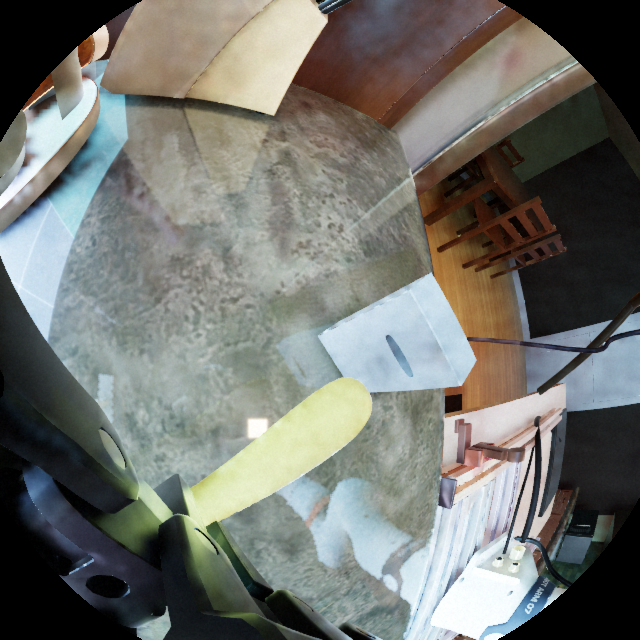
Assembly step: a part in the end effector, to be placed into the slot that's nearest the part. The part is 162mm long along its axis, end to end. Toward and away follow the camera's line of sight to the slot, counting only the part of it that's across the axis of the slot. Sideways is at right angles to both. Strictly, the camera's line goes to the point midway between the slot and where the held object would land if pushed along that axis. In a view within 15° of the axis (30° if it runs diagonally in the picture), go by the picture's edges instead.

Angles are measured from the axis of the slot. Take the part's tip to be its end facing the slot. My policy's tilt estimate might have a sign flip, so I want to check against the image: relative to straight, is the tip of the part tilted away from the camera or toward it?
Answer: The tip is tilted away from the camera.
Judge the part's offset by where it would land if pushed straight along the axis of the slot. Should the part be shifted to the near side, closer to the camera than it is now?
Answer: No
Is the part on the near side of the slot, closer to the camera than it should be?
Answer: Yes
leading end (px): (366, 389)
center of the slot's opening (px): (399, 356)
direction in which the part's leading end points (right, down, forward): [0.73, -0.44, 0.53]
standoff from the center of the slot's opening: 26.0 mm
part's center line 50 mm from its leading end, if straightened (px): (258, 477)
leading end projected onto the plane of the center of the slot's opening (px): (404, 352)
